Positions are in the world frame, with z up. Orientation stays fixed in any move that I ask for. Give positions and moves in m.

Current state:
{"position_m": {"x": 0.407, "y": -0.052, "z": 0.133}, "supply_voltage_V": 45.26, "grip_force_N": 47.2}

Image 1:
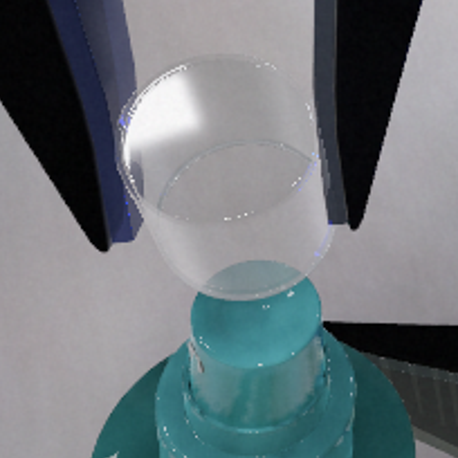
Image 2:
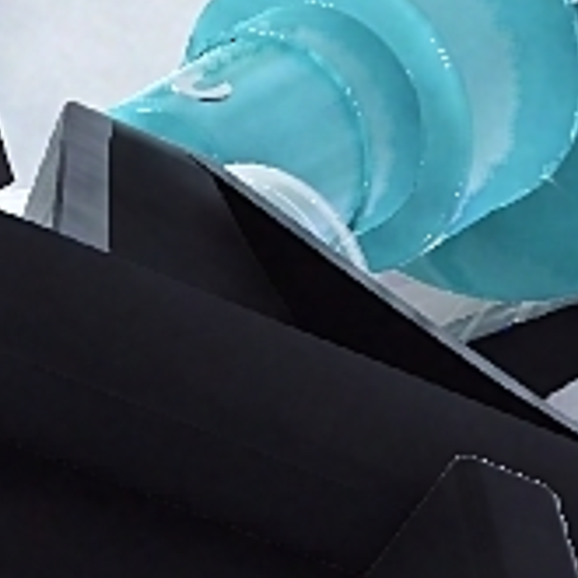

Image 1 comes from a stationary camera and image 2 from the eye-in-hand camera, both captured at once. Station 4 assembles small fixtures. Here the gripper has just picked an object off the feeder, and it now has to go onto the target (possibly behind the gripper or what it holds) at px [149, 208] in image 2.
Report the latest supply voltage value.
45.26 V
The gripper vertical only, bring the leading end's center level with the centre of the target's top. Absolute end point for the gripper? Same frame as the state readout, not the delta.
{"x": 0.407, "y": -0.052, "z": 0.130}
